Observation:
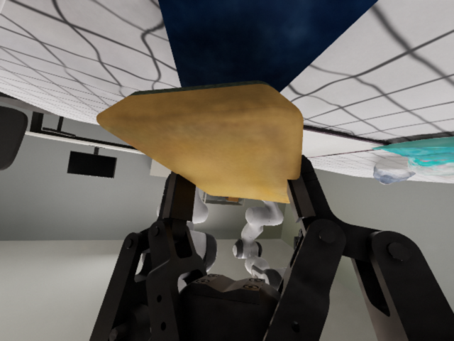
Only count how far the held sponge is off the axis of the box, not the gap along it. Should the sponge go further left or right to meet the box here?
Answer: left
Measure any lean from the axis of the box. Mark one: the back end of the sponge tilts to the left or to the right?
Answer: left
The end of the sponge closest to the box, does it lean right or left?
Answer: It leans right.
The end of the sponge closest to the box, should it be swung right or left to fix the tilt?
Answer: It should be swung left.
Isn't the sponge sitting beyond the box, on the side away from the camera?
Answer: Yes
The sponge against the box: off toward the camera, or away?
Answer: away
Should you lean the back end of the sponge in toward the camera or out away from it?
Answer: away
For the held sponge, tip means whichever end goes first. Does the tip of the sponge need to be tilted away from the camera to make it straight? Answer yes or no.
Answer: no
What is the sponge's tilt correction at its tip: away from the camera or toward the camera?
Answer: The tip needs 22° toward the camera.
